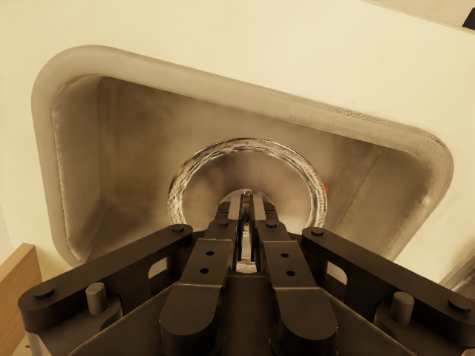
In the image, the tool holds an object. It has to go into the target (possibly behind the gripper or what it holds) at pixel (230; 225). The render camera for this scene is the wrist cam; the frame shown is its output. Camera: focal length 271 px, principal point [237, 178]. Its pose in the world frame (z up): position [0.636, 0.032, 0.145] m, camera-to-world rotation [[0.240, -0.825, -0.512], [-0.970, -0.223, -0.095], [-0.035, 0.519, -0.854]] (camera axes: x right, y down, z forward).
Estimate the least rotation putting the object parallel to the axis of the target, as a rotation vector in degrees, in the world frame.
[1, -3, 0]
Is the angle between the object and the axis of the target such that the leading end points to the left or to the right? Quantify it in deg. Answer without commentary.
0°
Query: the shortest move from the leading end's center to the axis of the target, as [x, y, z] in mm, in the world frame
[-19.6, 6.0, 0.0]
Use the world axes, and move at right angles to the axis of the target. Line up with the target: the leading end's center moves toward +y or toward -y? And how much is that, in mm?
6.0 mm +y
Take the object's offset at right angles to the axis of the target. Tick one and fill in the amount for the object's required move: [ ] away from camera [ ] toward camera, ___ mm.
Away from camera, 18.0 mm
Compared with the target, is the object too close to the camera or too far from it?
Too close
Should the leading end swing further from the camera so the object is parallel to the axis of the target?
No
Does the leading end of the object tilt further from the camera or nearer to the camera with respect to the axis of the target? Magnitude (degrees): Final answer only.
3° further
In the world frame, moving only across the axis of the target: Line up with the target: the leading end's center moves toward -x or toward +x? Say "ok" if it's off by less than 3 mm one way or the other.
-x
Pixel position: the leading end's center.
[246, 209]
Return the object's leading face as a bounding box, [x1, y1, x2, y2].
[179, 147, 315, 259]
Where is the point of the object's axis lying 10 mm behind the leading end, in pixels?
[246, 219]
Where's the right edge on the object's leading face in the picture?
[314, 213]
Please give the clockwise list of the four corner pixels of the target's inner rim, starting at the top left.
[40, 54], [458, 161], [336, 320], [67, 271]
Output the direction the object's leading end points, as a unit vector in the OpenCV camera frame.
[0.04, -0.48, 0.88]
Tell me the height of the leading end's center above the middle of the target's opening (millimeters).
4.9
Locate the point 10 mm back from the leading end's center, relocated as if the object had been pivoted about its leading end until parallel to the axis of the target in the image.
[246, 220]
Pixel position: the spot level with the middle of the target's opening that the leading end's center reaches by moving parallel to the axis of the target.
[246, 205]
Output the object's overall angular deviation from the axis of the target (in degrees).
3
